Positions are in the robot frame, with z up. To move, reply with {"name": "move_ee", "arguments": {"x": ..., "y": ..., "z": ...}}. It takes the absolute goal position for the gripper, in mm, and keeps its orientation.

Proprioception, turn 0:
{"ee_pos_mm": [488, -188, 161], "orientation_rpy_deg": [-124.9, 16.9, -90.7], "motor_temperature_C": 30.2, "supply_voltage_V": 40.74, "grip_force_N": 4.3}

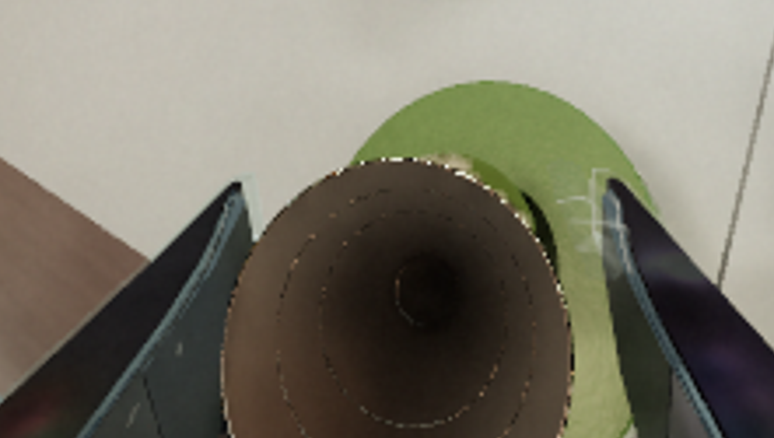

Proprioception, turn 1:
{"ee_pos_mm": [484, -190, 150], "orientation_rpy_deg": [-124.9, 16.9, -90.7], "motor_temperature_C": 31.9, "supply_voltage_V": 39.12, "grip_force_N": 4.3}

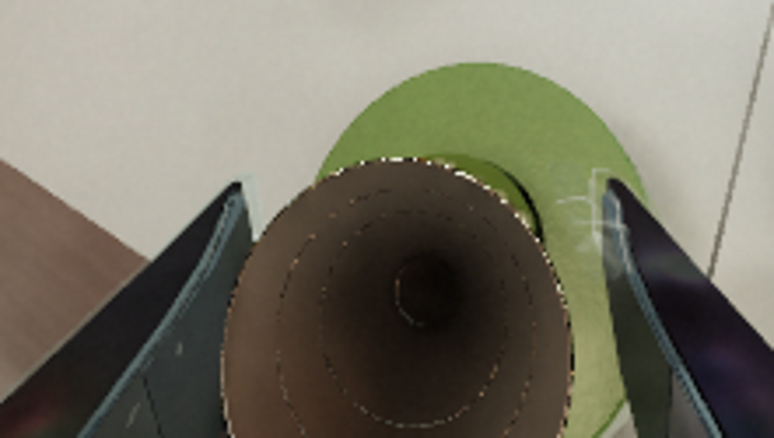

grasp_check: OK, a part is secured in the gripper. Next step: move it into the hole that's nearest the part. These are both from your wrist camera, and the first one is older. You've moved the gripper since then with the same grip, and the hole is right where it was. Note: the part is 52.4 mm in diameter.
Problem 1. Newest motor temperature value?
31.9 C
